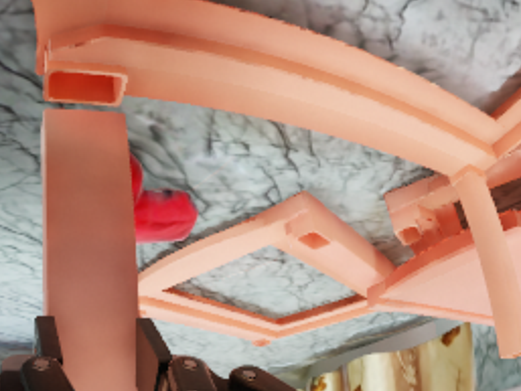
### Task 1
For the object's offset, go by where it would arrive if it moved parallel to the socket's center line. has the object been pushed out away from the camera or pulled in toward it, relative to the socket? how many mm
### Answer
pulled in toward the camera, 7.3 mm
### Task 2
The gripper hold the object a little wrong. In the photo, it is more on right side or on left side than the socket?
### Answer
Left side
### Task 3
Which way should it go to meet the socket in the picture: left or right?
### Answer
Right
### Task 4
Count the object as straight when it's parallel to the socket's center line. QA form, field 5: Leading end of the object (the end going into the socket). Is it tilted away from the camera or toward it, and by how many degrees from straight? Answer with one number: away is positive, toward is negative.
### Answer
-9°
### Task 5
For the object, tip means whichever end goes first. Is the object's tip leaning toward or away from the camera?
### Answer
It's leaning toward the camera.
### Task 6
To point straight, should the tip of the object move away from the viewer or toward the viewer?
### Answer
away
